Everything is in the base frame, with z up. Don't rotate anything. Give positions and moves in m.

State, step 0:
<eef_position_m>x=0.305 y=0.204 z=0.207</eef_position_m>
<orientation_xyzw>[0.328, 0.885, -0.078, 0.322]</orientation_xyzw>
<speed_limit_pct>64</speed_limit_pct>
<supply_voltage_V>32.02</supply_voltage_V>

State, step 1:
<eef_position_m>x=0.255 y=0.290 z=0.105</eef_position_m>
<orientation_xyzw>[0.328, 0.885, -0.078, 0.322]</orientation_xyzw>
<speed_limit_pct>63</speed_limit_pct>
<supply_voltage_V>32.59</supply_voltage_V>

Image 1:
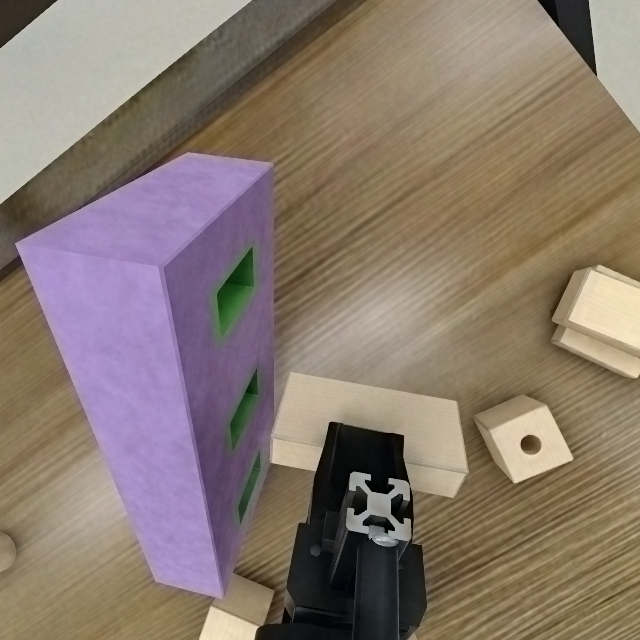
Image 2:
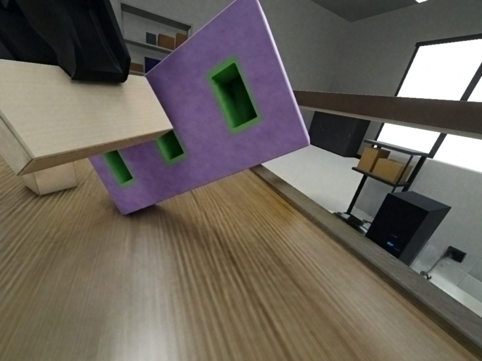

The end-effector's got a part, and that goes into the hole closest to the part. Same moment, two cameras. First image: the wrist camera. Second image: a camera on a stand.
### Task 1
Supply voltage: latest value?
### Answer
32.59 V
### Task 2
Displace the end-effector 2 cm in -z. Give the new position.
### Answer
x=0.255 y=0.290 z=0.085
